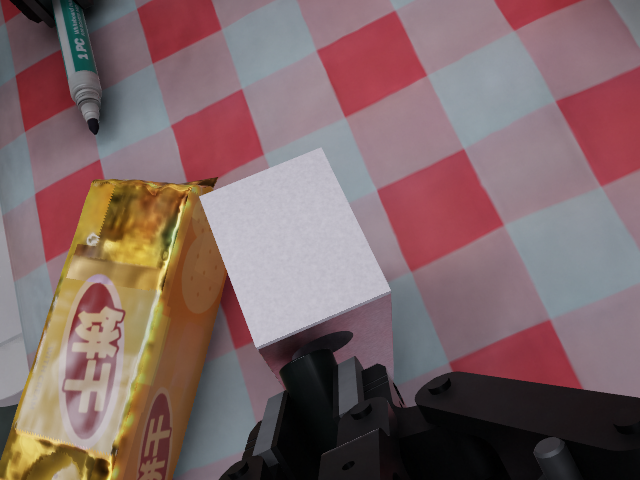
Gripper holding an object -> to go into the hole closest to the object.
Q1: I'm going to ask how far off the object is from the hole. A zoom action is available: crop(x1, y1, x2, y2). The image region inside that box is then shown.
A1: crop(220, 290, 390, 460)
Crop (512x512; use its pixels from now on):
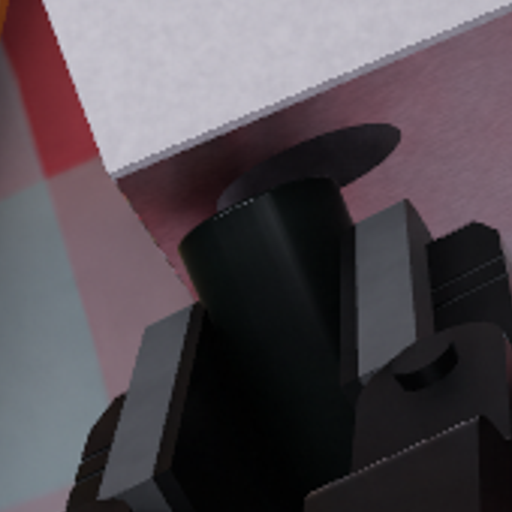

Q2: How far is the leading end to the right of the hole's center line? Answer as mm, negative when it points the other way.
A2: -6.1

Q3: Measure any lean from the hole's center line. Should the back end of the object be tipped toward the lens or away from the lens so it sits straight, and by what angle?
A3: Toward the lens, 4.5°

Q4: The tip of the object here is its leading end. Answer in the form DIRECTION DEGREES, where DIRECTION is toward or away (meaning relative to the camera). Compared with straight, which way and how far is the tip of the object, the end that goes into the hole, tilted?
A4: toward 4.5

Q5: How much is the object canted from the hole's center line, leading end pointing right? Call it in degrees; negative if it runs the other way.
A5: -1.1

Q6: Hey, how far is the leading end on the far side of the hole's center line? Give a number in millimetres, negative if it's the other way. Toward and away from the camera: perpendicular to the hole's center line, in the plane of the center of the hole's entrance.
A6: -3.2

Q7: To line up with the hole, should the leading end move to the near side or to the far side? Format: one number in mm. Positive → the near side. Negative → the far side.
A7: -3.2
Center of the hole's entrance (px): [309, 172]
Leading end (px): [256, 212]
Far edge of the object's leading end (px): [263, 228]
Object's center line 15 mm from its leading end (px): [320, 362]
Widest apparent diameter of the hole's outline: 199 px
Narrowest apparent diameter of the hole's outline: 59 px
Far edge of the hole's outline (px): [319, 198]
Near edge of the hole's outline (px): [299, 143]
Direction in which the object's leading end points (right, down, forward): [-0.40, -0.85, 0.35]
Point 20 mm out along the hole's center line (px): [391, 366]
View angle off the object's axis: 77.9°
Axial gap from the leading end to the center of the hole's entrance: 2.6 mm
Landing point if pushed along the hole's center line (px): [246, 188]
